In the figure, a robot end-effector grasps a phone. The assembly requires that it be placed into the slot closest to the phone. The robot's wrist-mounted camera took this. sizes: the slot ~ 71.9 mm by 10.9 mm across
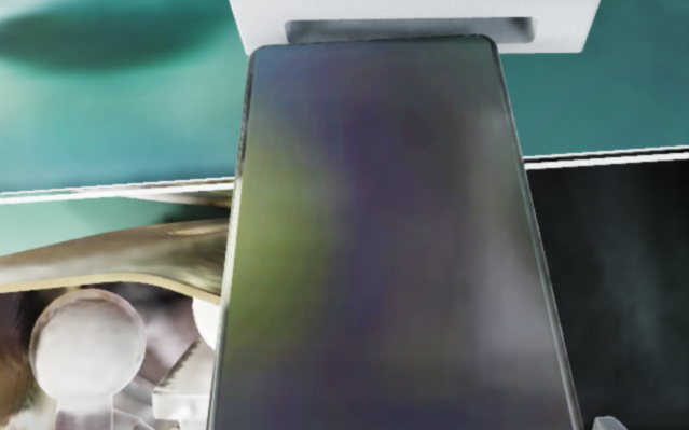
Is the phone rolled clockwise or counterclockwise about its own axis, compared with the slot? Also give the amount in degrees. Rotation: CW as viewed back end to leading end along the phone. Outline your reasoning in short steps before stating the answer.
Across its leading end, its midline runs from [258, 55] to [486, 43]
Matched to the slot, that would run from [258, 56] to [486, 41]
So it's rolled about 1° clockwise
=> 1 degree clockwise
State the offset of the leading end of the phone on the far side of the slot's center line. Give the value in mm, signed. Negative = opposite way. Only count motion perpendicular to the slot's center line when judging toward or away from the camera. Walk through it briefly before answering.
Leading end at [371, 49], slot at [408, 31]
Gap along the axis ≈ 3.4 mm
Pushed straight in, it lands at [371, 40]
Its miss has a component of 8.9 px farther from the camera
Scale that way ≈ 2.37 px/mm
Offset = 8.9 / 2.37 = 3.8 mm
=> 3.8
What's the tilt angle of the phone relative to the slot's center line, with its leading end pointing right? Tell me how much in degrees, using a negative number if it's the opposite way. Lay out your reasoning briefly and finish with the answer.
Leading end at [371, 49]
50 mm back along its center line: [378, 182]
If it were straight, that would be at [364, 200]
The difference has a component of 13.9 px right
At about 3.96 px/mm, that's 13.9 / 3.96 = 3.5 mm
Its back end leans asin(3.5 / 50) = 4° that way, so its leading end points left
=> -4
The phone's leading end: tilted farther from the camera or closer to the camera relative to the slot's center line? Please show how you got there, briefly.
If it were straight, the phone would be seen about 49° from end-on
It's seen about 40° from end-on
Its back end leans 49 - 40 = 9° closer to the camera, so its leading end points farther from the camera
=> farther
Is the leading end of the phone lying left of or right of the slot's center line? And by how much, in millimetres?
10.7 mm left
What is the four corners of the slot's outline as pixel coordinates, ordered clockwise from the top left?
[282, 20], [540, 16], [533, 43], [288, 45]
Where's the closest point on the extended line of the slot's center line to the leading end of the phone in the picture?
[408, 41]
